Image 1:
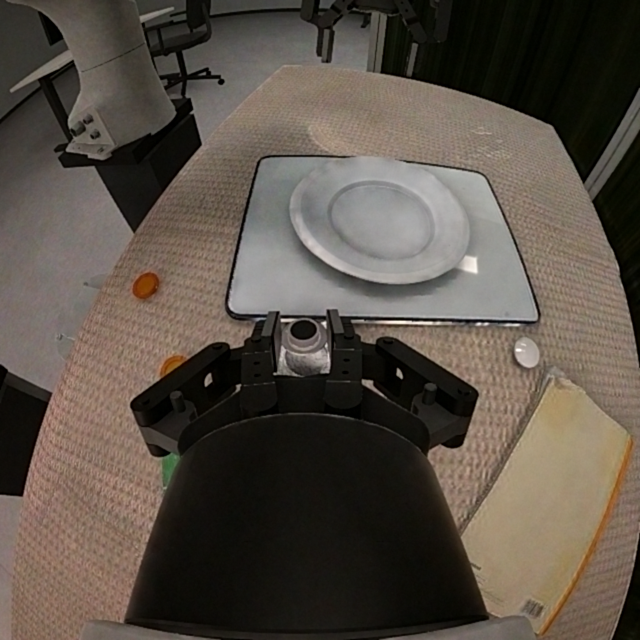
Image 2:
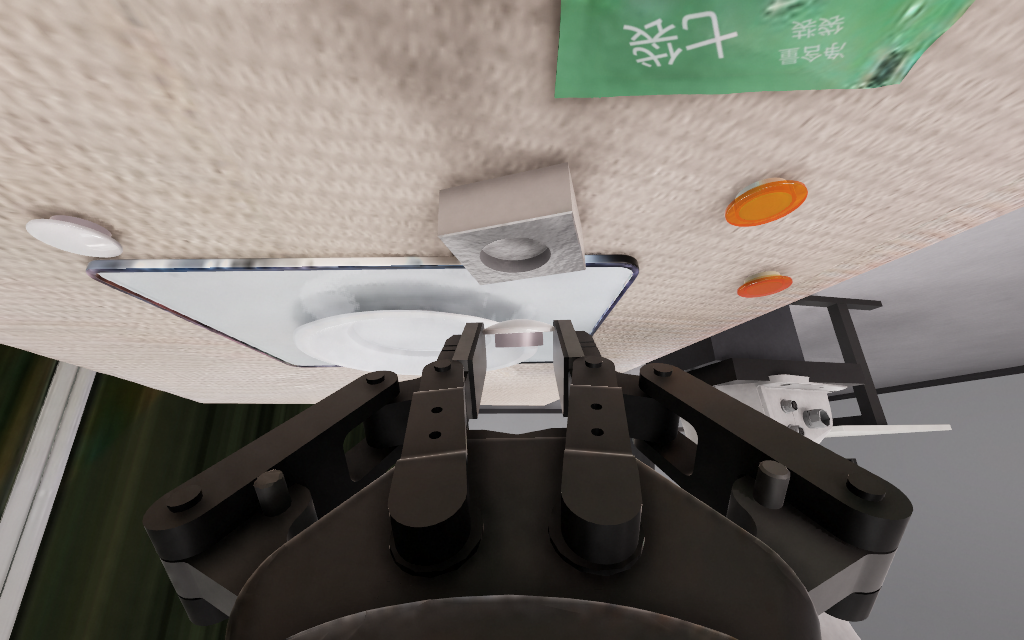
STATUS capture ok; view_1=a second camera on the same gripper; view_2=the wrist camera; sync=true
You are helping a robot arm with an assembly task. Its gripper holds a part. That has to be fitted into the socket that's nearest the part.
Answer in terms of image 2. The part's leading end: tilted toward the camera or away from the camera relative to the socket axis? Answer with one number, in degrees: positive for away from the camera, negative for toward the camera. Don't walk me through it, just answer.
-17
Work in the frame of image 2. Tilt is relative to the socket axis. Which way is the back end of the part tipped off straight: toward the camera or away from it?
The back end is tipped away from the camera.
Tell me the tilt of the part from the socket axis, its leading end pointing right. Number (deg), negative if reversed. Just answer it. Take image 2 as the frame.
-1
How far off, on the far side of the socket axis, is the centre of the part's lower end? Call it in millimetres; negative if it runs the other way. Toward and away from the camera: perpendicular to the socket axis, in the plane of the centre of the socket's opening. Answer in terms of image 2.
-1
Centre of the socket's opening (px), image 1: (306, 355)
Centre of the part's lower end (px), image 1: (304, 341)
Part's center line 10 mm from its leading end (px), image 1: (303, 330)
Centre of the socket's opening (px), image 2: (515, 256)
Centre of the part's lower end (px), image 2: (518, 319)
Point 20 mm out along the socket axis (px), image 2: (516, 299)
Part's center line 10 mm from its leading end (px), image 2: (519, 344)
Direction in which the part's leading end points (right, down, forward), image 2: [-0.05, -1.00, 0.04]
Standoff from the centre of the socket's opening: 29 mm
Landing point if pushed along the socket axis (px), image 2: (516, 255)
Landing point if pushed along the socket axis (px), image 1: (305, 356)
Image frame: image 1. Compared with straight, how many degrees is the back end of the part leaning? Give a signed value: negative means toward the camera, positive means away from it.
+17°
